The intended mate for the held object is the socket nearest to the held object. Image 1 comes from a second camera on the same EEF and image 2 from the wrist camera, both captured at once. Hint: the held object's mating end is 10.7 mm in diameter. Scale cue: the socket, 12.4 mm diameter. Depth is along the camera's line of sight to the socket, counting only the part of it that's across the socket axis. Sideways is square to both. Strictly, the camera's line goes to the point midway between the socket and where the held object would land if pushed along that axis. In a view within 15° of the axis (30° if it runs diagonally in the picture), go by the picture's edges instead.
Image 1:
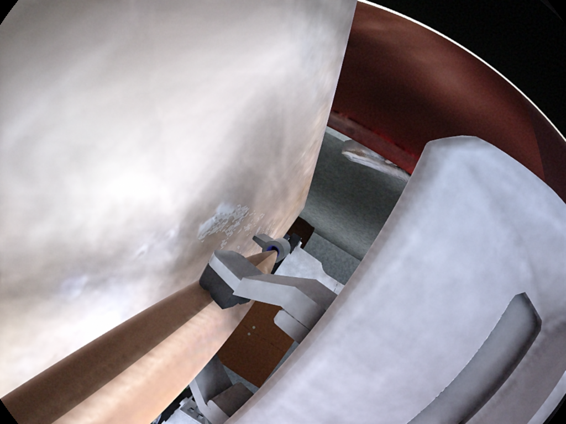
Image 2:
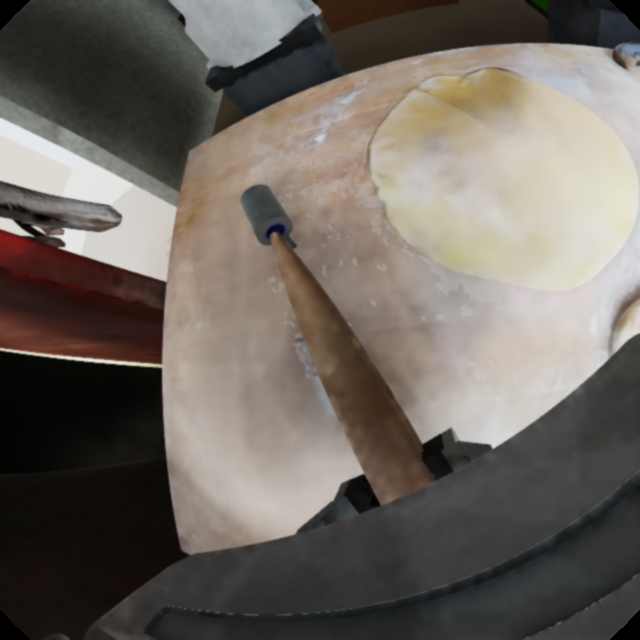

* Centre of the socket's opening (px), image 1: (272, 252)
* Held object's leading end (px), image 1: (274, 253)
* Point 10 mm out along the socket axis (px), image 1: (270, 253)
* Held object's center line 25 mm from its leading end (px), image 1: (269, 257)
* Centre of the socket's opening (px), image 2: (275, 231)
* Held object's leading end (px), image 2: (273, 234)
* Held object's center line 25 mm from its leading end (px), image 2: (289, 262)
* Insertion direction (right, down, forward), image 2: [-0.46, -0.81, 0.37]
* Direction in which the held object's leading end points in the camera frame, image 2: [-0.43, -0.80, 0.42]
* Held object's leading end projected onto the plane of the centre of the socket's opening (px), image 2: (272, 231)
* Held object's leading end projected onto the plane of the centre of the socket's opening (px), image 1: (275, 252)
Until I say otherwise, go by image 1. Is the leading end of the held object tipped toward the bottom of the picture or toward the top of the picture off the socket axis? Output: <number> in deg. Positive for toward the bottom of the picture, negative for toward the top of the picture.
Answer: -3
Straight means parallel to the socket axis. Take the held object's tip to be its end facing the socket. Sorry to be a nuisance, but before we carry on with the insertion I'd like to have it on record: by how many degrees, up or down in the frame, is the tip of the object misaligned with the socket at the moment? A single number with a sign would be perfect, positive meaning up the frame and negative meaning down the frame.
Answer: +3°
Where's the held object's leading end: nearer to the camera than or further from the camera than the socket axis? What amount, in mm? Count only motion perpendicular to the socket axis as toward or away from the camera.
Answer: 2 mm nearer
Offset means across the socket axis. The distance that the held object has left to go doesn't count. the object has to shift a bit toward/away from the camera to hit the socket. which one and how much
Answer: away, 2 mm
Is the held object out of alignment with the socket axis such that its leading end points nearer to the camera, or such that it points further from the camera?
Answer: Further
